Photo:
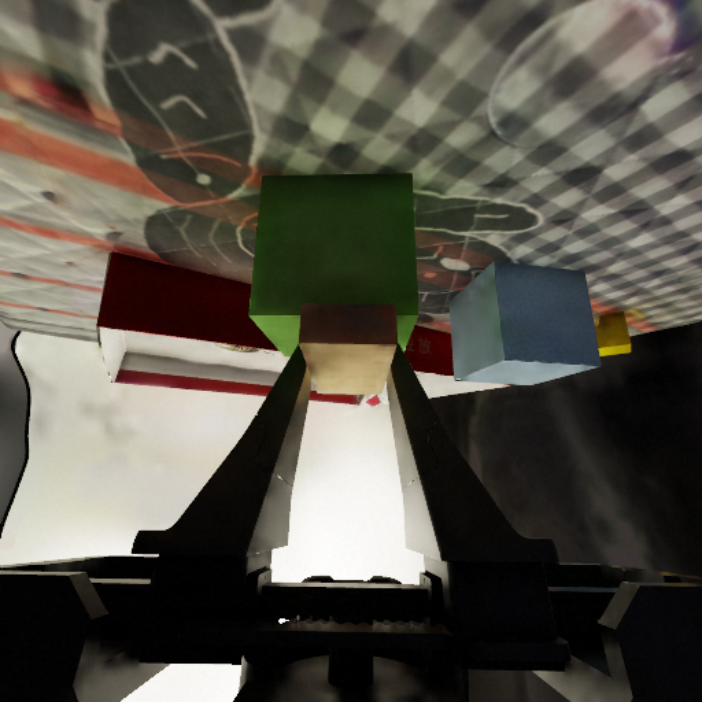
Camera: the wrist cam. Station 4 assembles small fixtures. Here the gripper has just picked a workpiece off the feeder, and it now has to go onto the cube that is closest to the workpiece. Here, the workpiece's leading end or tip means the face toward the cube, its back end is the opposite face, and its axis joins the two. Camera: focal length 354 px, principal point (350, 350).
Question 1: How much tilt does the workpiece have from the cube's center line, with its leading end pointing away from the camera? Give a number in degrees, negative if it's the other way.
5.4

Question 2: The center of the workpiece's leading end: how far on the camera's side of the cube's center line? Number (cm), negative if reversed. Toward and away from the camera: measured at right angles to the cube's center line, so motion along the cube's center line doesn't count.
1.5

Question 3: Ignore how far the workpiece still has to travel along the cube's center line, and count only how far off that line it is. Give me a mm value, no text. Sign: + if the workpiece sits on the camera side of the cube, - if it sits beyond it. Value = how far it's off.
15

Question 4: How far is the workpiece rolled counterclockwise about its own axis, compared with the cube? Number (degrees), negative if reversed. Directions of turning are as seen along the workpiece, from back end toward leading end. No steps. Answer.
-1.7

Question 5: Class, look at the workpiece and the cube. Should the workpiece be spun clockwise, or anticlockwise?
anticlockwise
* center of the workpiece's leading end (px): (349, 340)
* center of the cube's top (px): (338, 340)
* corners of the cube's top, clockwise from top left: (247, 315), (420, 315), (402, 358), (283, 357)
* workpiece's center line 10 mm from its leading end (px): (349, 365)
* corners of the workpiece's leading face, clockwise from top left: (300, 302), (396, 303), (381, 366), (318, 365)
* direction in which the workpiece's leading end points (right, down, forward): [0.02, -0.93, 0.36]
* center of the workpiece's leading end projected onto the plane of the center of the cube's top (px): (349, 330)
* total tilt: 5.4°
